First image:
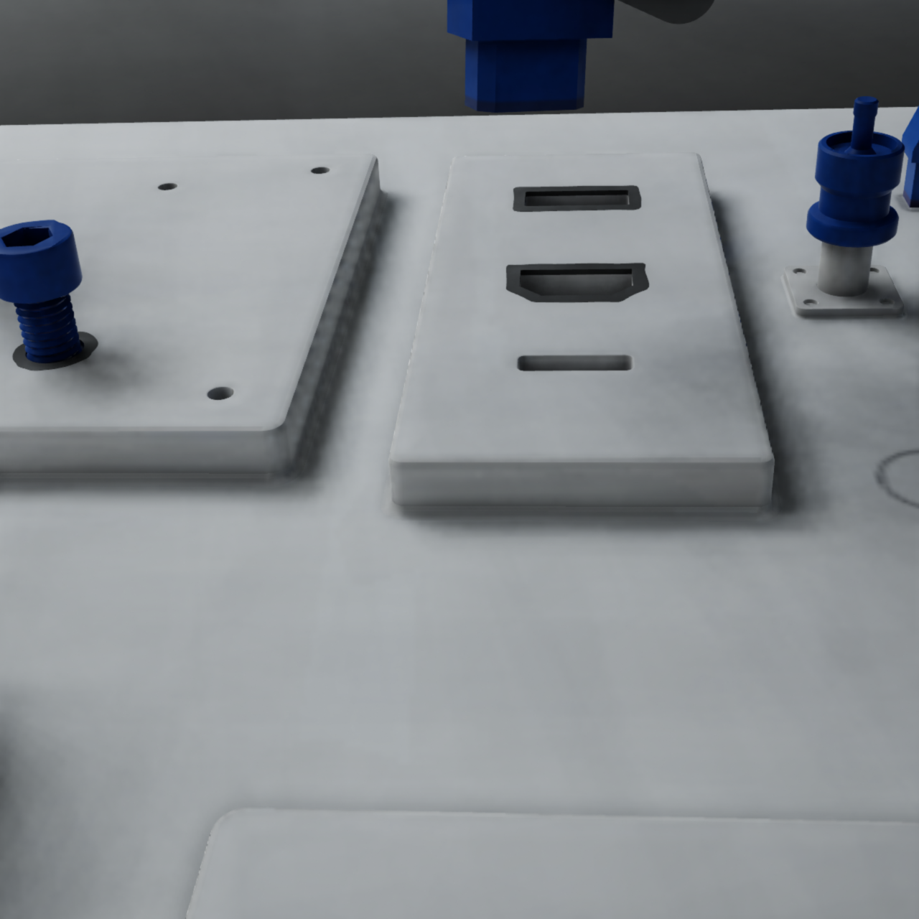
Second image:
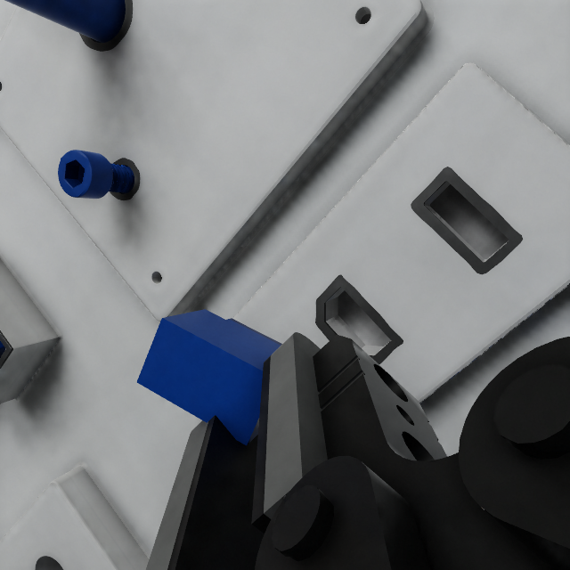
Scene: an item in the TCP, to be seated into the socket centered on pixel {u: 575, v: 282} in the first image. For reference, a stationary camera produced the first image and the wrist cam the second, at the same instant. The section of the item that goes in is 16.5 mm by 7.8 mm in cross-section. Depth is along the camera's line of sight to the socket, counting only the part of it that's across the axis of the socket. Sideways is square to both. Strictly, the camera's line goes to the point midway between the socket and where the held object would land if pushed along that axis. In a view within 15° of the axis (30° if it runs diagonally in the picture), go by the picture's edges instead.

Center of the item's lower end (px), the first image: (526, 107)
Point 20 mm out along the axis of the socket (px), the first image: (575, 164)
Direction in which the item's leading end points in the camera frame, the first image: [-0.01, 0.92, 0.40]
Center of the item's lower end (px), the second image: (258, 352)
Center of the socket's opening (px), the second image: (351, 325)
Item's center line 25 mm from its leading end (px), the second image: (205, 379)
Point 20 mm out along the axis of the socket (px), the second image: (324, 343)
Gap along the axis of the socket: 31.5 mm
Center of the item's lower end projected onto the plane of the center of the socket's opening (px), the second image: (313, 323)
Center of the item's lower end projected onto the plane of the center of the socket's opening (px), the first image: (529, 302)
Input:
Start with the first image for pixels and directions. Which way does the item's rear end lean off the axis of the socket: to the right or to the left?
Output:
Right
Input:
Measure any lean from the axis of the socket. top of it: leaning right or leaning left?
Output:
right
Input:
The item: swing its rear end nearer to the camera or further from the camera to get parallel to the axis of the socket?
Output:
Nearer
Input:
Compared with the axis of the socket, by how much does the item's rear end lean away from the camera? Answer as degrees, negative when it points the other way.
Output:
9
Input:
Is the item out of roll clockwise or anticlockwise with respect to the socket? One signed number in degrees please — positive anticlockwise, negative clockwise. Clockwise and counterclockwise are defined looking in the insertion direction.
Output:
22
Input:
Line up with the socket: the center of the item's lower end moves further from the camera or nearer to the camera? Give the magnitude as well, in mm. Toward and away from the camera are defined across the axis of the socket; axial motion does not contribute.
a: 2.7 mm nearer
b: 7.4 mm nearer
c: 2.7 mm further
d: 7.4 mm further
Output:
d
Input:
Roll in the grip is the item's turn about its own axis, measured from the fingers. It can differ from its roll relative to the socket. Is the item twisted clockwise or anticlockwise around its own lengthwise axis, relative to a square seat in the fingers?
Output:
Anticlockwise
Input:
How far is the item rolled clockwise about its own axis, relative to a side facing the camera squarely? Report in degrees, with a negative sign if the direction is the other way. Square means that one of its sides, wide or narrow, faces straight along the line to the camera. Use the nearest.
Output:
-21
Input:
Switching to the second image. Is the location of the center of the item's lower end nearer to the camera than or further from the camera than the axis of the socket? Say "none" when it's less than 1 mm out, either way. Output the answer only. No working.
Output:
Further
